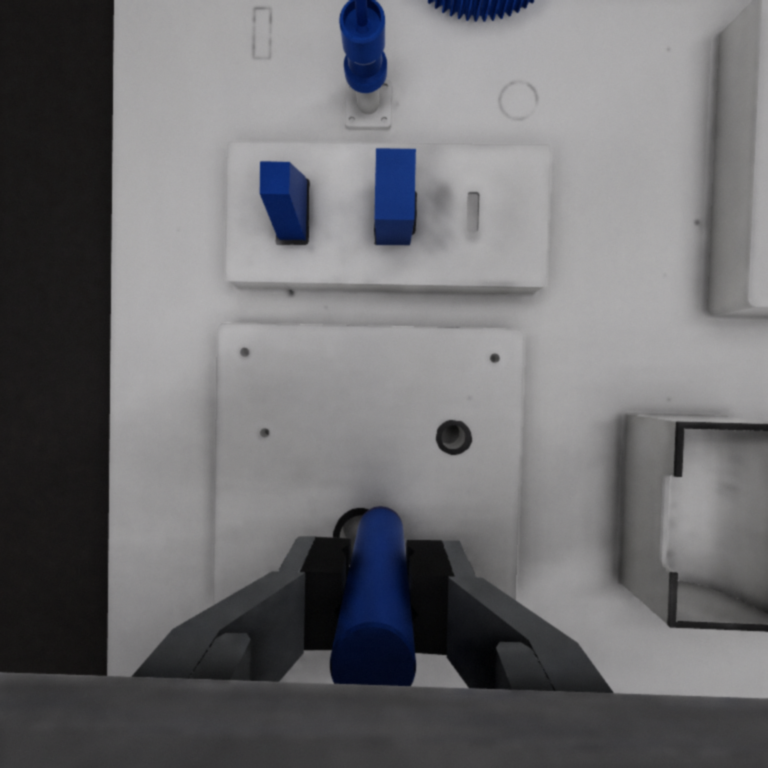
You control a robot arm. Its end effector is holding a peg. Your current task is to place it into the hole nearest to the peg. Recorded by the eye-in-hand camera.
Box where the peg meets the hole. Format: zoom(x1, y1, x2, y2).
zoom(270, 480, 520, 730)
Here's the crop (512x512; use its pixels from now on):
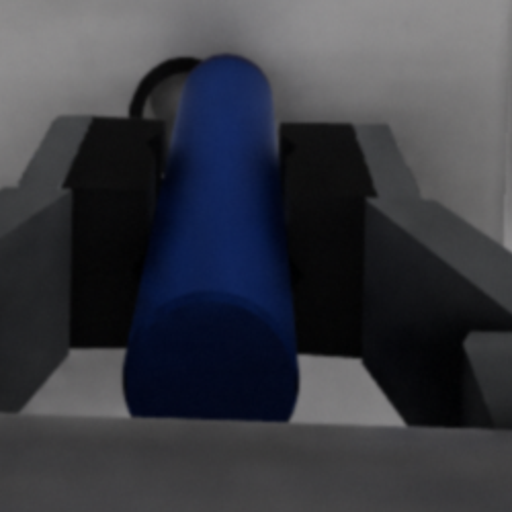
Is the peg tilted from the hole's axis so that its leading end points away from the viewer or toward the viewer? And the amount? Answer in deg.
Away, 0.7°
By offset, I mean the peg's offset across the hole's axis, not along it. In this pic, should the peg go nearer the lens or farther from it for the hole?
Farther
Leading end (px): (226, 98)
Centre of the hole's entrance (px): (190, 119)
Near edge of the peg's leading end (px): (232, 52)
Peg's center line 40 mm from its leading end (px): (217, 288)
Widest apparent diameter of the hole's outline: 97 px
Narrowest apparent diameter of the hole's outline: 94 px
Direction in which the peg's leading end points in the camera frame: [0.01, 0.00, 1.00]
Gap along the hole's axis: 0.15 cm
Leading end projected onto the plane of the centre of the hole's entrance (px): (226, 94)
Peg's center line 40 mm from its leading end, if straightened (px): (214, 292)
